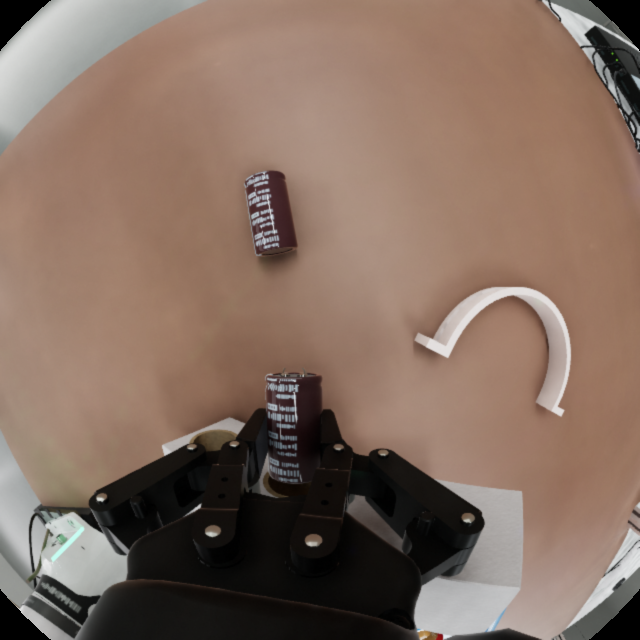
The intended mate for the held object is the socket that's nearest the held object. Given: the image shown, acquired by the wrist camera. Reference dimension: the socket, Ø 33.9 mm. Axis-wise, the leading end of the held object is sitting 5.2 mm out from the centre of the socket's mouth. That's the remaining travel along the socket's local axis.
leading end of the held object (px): (295, 473)
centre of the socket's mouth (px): (296, 479)
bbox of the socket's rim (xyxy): [268, 464, 324, 496]
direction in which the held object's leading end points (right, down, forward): [0.01, 1.00, -0.10]
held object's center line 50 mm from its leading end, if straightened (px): (292, 397)
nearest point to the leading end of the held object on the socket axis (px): (295, 472)
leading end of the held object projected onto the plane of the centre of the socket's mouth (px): (296, 479)

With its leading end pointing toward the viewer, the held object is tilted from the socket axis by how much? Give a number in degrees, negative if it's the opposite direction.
+12

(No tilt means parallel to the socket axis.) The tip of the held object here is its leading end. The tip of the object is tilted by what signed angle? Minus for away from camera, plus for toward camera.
+12°

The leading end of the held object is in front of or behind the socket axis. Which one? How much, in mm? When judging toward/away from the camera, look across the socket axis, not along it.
in front, 0.1 mm

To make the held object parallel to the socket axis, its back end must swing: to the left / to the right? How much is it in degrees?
left, 1°

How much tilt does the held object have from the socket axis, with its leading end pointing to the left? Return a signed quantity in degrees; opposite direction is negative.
+1
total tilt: 12°
